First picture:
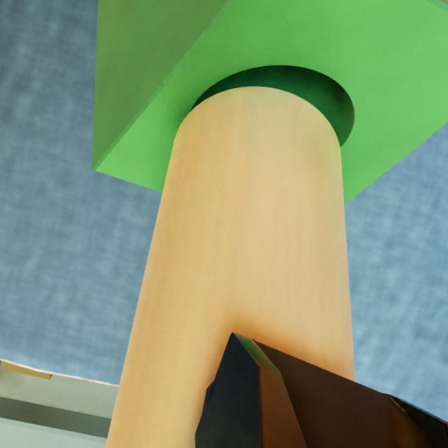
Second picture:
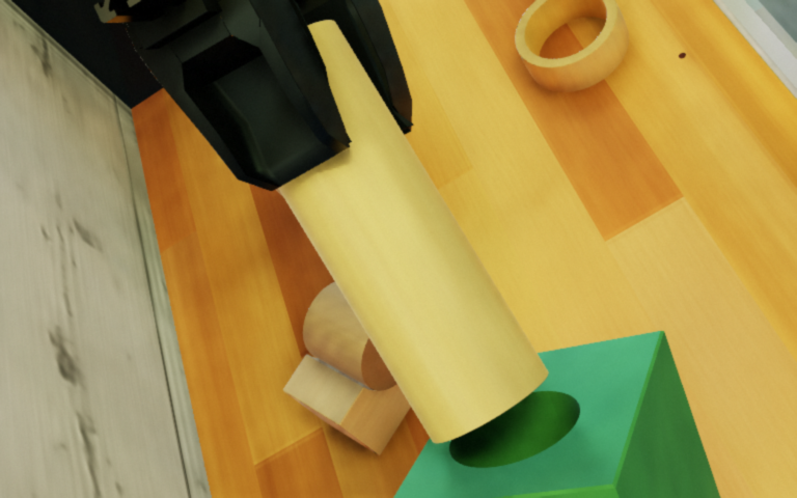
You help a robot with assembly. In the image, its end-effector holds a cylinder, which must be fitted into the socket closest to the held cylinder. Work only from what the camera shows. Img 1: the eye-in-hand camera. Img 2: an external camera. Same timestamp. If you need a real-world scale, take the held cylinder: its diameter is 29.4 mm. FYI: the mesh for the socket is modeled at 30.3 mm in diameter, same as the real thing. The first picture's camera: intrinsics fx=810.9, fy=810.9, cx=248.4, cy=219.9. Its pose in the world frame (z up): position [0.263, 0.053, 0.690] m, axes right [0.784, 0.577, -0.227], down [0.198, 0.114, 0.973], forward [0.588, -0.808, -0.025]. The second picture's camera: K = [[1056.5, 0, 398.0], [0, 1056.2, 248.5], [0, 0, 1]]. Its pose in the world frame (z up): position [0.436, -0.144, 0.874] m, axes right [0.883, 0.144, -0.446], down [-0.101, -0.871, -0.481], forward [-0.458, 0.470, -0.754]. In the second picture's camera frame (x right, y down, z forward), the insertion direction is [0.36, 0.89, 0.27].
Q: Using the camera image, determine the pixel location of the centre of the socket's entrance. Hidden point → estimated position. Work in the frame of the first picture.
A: (270, 126)
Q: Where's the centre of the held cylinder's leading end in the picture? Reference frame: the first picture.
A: (256, 160)
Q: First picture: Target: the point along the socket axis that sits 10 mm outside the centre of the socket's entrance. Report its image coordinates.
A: (276, 170)
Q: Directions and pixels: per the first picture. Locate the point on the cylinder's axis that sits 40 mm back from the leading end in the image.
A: (243, 327)
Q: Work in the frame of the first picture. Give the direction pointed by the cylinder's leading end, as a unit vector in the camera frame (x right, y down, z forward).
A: [0.05, -0.63, 0.78]
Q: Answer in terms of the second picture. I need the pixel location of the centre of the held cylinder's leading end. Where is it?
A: (490, 406)
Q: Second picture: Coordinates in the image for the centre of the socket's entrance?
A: (513, 427)
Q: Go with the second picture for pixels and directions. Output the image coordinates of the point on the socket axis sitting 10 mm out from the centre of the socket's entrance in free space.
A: (498, 388)
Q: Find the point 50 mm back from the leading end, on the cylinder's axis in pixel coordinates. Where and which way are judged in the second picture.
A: (370, 210)
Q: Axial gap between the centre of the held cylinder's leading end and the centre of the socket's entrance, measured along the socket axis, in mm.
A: 7.1 mm
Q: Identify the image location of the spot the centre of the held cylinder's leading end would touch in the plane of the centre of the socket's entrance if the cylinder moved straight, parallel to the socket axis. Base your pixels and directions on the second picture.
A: (501, 434)
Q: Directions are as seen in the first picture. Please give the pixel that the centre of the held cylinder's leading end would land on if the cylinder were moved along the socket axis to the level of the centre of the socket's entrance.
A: (253, 129)
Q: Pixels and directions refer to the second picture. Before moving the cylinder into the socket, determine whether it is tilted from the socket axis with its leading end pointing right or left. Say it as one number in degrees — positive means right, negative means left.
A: 10
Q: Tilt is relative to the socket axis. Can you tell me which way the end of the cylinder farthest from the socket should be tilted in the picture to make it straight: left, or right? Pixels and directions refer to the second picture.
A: Right
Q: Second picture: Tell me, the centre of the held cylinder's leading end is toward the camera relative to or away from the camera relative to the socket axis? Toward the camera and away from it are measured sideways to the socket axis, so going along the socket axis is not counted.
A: toward
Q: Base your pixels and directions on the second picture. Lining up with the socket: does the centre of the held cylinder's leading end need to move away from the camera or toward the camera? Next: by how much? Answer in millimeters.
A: away, 0.9 mm
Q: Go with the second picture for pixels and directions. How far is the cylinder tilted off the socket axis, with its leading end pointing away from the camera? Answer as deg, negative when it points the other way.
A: -15
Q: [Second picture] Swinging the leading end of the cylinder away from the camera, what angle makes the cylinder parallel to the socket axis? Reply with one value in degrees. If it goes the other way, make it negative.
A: 15
